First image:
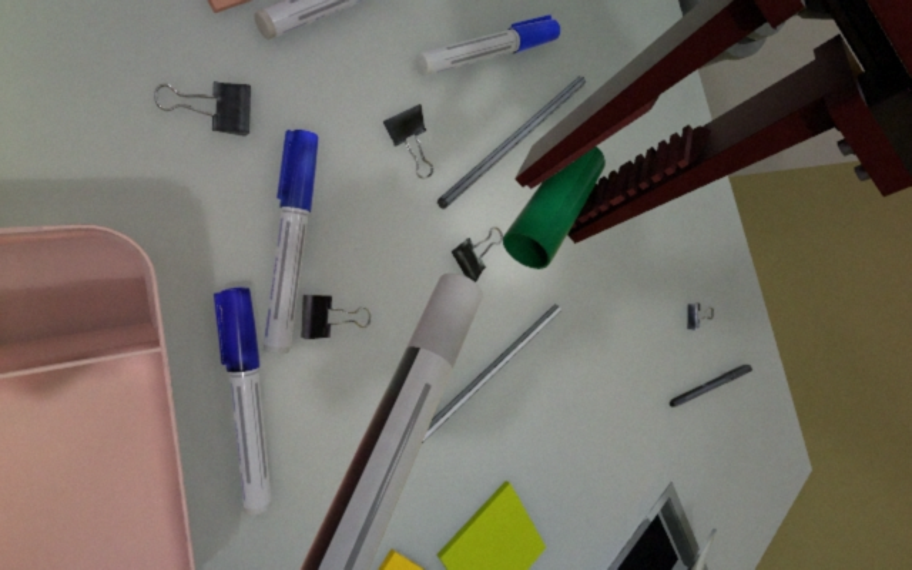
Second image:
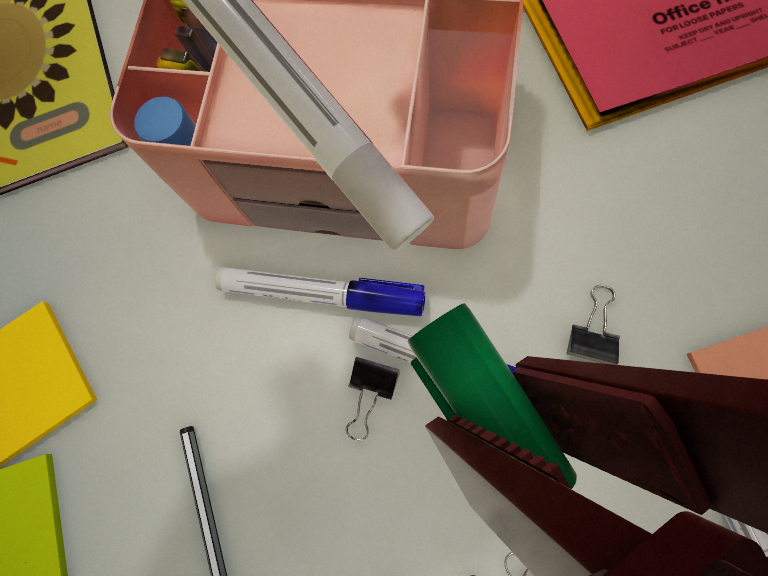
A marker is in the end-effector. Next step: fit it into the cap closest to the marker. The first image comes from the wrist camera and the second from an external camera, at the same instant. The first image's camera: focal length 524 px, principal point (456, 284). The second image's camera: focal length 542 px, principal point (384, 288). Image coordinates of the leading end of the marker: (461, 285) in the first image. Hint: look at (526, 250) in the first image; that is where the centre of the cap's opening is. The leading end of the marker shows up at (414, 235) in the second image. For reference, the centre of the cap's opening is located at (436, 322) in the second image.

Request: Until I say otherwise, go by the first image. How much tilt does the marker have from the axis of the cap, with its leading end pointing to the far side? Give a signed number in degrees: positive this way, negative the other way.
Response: 2
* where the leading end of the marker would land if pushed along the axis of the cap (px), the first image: (498, 233)
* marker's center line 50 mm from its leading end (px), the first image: (385, 455)
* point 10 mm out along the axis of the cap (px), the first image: (510, 275)
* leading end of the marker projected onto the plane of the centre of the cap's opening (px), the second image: (463, 306)

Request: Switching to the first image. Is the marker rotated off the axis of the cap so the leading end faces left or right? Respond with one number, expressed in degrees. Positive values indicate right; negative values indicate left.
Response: -9

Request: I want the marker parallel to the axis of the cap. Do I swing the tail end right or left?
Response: left
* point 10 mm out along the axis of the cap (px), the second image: (411, 286)

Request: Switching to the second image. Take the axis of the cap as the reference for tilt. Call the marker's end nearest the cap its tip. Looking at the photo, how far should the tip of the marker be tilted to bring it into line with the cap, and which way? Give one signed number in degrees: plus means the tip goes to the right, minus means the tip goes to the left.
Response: -6°

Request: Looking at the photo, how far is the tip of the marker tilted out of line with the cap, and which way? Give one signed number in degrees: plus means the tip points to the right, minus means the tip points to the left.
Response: 6°
